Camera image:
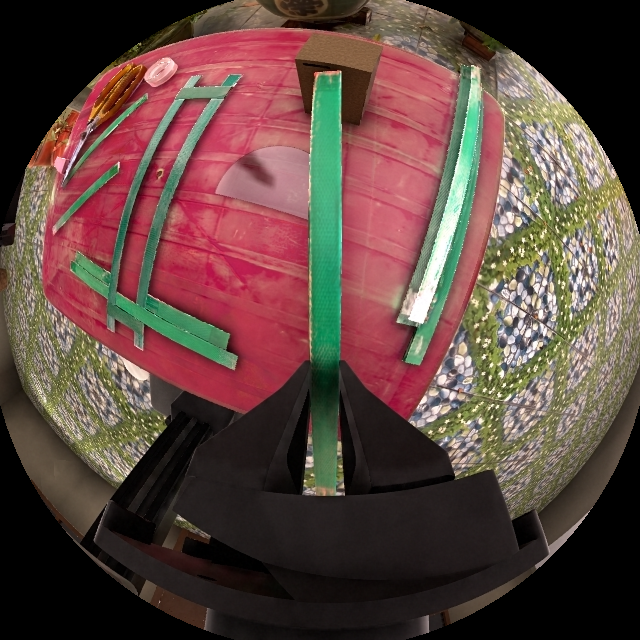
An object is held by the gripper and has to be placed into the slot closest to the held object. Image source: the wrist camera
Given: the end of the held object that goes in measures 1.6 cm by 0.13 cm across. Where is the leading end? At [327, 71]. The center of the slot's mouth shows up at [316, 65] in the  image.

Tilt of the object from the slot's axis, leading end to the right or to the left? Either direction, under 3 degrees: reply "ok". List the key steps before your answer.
Leading end at [327, 71]
50 mm back along its center line: [329, 131]
If it were straight, that would be at [298, 130]
The difference has a component of 27.2 px to the right
At about 1.94 px/mm, that's 27.2 / 1.94 = 14.0 mm
Its tail end leans asin(14.0 / 50) = 16° that way, so its leading end points to the left
=> Left

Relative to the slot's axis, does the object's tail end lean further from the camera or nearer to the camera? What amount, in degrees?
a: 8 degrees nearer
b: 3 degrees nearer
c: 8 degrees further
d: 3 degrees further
a

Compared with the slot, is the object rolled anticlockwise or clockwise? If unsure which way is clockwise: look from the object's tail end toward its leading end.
Anticlockwise

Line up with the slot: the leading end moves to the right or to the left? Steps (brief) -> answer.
Leading end at [327, 71], slot at [316, 65]
Gap along the axis ≈ 4.9 mm
Pushed straight in, it lands at [330, 67]
Its miss has a component of 12.9 px to the right
Scale that way ≈ 1.66 px/mm
Offset = 12.9 / 1.66 = 7.8 mm
=> Left
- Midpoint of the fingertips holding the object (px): [325, 369]
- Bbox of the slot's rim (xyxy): [302, 63, 330, 68]
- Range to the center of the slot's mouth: 16.7 cm
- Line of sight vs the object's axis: 41 degrees
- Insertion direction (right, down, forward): [0.31, -0.91, -0.26]
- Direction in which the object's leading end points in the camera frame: [0.00, -0.97, -0.24]
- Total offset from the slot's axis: 8.5 mm
